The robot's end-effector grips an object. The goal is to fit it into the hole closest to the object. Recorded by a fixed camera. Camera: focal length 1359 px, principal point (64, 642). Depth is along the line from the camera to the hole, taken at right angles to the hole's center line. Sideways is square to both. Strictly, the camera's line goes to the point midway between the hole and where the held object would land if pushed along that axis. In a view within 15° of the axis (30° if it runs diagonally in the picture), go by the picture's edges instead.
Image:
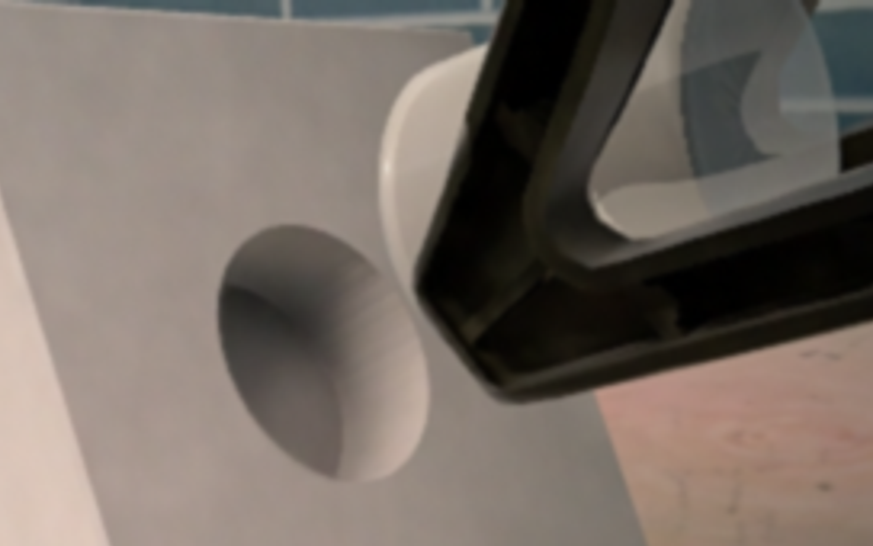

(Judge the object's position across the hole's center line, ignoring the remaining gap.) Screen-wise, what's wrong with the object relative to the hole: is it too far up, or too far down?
It's too far up on the screen.
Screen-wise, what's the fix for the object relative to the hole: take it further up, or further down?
Take it further down on the screen.
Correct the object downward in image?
Yes
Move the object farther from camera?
Yes
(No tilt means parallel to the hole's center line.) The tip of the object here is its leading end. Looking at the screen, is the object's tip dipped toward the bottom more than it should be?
No
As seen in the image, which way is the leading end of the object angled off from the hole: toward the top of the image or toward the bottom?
top
